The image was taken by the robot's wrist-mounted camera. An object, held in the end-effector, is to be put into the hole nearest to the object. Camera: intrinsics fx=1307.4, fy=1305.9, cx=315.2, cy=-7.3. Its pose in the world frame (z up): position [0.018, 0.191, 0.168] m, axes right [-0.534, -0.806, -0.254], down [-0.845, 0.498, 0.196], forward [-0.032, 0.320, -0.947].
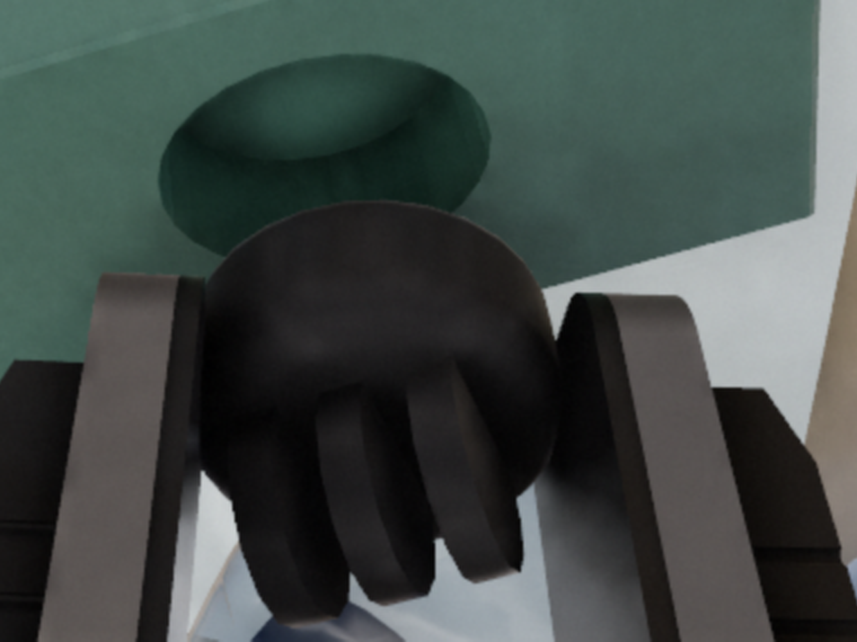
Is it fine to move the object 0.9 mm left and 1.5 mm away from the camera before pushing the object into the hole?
No. That move goes the wrong way. Tilt the object's rear end 6° right and 14° away from the camera, pivoting on its leading end. Shift the object 0.9 mm left and 1.5 mm towards the camera. Then slide it straight in.
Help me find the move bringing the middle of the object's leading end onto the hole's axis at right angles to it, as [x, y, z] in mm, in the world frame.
[1.3, 0.1, 1.1]
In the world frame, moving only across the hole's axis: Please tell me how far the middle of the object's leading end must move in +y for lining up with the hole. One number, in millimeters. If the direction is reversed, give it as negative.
0.1
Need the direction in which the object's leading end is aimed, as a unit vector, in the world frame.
[0.41, 0.02, -0.91]
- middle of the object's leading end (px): [369, 333]
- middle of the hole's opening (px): [326, 170]
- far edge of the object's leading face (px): [388, 452]
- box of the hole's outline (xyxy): [158, 54, 490, 267]
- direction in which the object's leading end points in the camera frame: [0.00, -0.52, 0.86]
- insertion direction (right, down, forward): [-0.14, -0.69, 0.71]
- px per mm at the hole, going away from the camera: 7.4
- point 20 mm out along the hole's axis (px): [368, 388]
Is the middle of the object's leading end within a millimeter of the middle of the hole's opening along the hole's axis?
no
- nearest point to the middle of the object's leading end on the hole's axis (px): [356, 325]
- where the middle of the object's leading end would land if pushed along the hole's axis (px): [339, 178]
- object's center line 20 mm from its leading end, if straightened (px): [423, 603]
